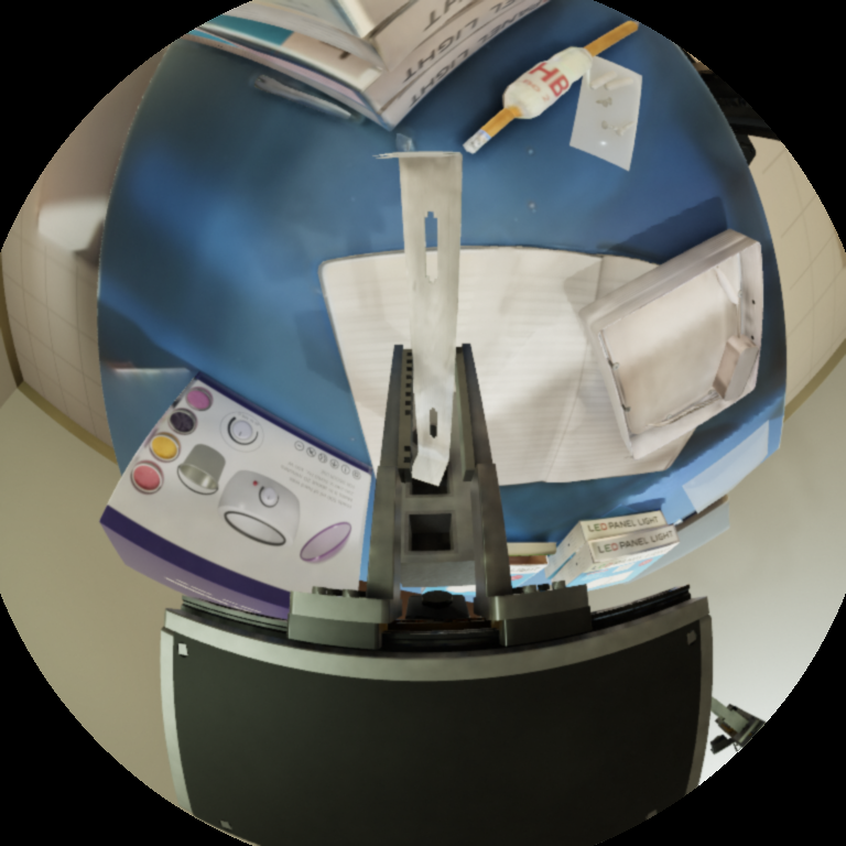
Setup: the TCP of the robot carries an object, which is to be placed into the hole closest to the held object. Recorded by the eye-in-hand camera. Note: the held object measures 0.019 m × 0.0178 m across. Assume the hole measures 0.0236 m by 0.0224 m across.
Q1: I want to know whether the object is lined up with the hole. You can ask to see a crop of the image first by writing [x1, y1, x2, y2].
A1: [340, 360, 500, 520]
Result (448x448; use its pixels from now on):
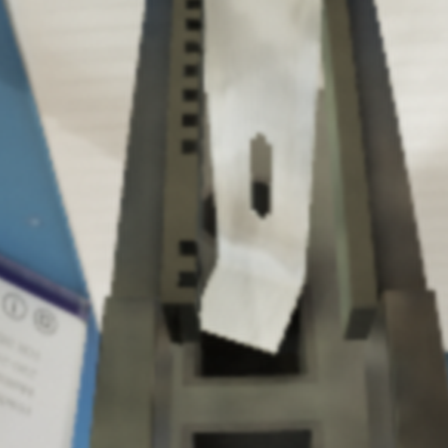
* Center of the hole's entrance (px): (249, 332)
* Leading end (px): (247, 304)
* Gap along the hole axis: 0.66 cm
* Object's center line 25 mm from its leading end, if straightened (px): (245, 223)
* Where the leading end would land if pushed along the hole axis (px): (247, 322)
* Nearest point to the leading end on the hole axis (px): (249, 314)
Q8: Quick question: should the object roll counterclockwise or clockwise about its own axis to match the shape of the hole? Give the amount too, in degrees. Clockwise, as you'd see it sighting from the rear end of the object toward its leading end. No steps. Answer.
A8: 22° counterclockwise
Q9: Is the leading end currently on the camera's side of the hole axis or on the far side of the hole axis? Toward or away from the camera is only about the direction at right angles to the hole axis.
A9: Far side
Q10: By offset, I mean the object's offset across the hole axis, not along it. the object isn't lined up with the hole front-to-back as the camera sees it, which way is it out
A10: back, away from the camera
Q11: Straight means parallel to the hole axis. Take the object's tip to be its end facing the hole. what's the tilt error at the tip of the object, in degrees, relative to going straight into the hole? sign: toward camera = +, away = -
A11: -8°
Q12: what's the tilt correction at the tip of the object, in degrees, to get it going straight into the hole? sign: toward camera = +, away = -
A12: +8°
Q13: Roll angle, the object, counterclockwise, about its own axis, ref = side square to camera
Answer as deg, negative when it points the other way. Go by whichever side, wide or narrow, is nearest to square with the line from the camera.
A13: -22
